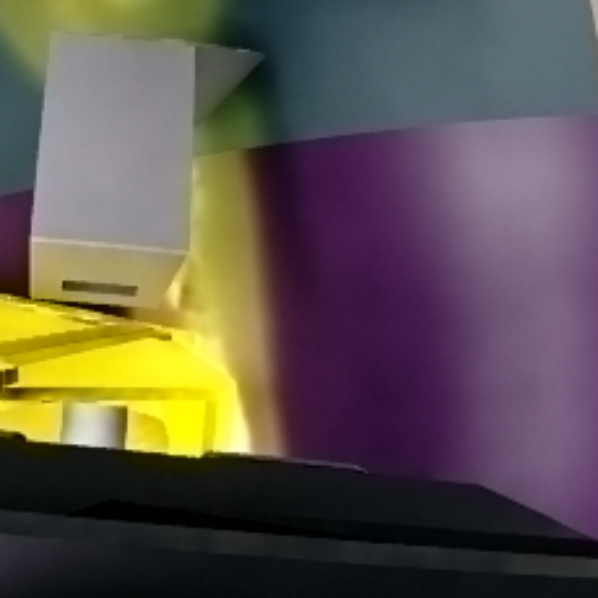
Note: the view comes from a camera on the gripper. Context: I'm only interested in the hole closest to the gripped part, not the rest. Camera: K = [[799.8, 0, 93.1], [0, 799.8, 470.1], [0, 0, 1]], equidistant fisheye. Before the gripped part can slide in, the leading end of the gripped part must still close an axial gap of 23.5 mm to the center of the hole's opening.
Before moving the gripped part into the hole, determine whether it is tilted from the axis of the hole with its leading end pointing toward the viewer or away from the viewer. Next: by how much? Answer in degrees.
7.4° away
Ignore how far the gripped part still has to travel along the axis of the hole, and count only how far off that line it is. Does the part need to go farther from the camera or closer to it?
Closer to the camera, by 4.0 mm.
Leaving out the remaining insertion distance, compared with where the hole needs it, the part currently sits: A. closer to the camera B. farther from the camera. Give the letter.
B
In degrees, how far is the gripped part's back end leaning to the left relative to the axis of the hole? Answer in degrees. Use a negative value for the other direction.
1.3
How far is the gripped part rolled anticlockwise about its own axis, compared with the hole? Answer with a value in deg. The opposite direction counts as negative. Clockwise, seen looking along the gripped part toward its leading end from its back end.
5.1
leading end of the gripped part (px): (95, 407)
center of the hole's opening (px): (100, 288)
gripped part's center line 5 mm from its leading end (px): (93, 431)
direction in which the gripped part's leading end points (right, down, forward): [0.08, -0.97, 0.21]
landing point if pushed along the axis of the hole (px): (103, 294)
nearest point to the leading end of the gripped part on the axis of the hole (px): (93, 403)
